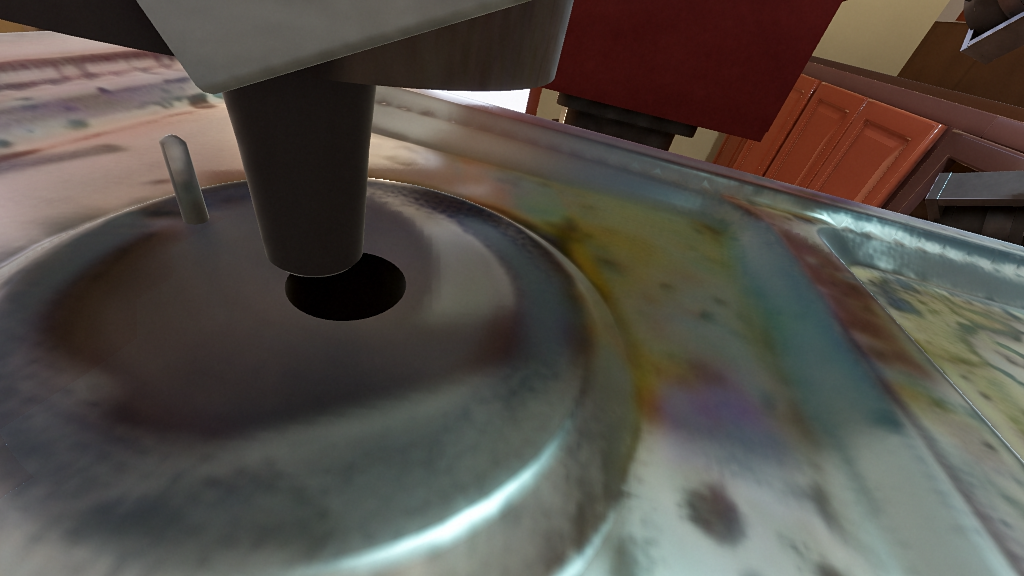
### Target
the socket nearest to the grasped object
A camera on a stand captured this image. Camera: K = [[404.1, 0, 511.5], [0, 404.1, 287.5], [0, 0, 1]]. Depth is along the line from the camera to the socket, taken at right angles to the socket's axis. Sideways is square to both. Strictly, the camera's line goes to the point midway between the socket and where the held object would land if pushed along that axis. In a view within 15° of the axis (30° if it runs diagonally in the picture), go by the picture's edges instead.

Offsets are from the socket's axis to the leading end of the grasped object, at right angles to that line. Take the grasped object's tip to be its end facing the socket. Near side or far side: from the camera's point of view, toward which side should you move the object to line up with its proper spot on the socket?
Far side
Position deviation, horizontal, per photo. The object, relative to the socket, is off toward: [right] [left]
Left
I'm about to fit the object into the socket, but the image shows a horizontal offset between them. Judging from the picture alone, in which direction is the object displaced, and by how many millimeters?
Left, 4.9 mm.
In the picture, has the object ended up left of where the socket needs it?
Yes
